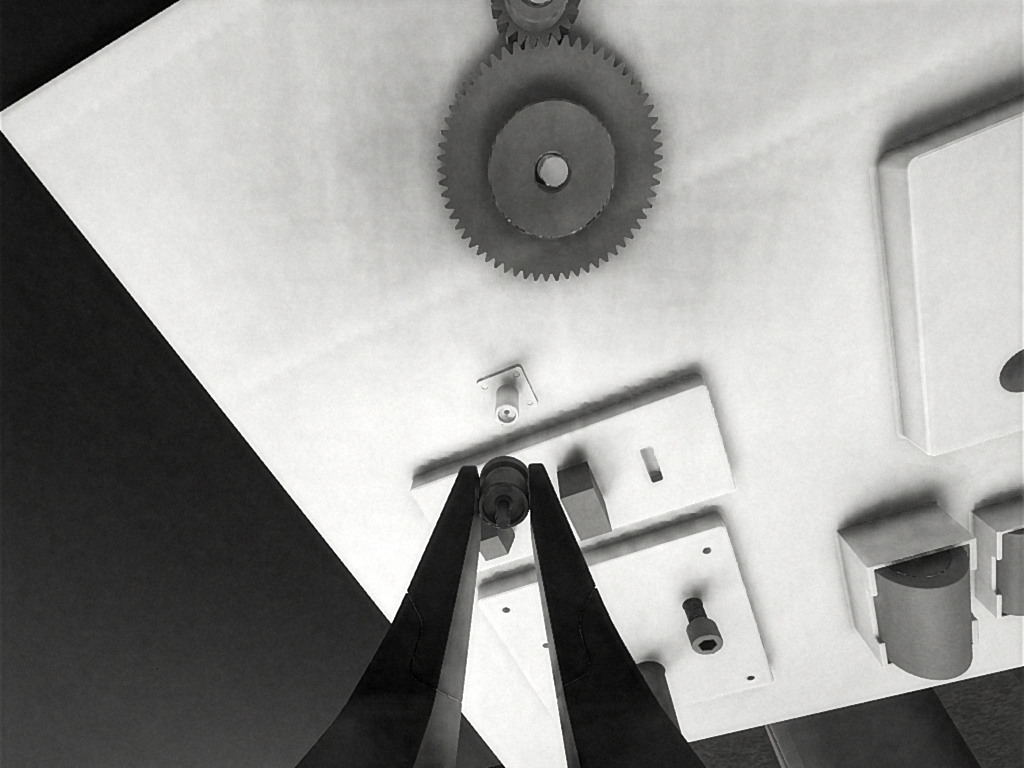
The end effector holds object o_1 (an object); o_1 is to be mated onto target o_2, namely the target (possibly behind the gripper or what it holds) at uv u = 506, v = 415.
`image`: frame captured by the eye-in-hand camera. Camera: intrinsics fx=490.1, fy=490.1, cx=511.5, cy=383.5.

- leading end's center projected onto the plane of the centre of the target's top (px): [506, 425]
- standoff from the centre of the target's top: 29 mm
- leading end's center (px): [505, 478]
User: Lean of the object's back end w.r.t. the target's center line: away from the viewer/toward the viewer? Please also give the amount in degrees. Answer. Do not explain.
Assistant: toward, 9 deg
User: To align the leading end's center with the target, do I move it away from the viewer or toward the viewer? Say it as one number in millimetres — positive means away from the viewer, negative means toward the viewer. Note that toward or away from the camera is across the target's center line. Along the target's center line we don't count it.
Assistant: -4
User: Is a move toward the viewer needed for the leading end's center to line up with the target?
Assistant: yes
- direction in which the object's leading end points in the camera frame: [0.02, -0.29, 0.96]
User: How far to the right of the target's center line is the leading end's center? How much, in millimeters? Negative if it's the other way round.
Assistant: 0
